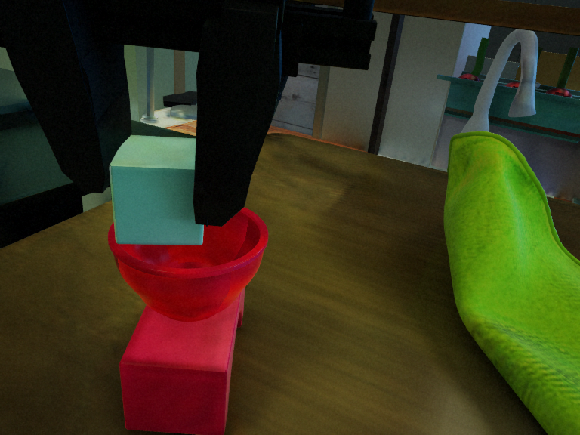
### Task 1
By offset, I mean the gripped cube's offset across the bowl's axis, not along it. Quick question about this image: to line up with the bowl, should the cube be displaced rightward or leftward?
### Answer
It should be displaced rightward.
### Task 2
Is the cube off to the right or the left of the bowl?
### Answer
It's off to the left.
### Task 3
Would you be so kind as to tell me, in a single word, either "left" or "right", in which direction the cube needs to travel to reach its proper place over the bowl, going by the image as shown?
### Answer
right
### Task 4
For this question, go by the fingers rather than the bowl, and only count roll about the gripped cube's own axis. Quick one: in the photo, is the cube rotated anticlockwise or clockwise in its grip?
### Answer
It's rotated anticlockwise in its grip.
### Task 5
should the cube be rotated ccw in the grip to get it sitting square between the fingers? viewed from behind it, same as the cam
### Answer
no
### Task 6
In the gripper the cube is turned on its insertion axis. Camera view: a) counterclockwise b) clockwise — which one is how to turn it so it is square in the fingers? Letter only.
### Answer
b
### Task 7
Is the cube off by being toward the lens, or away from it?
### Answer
Toward the lens, 2 mm.
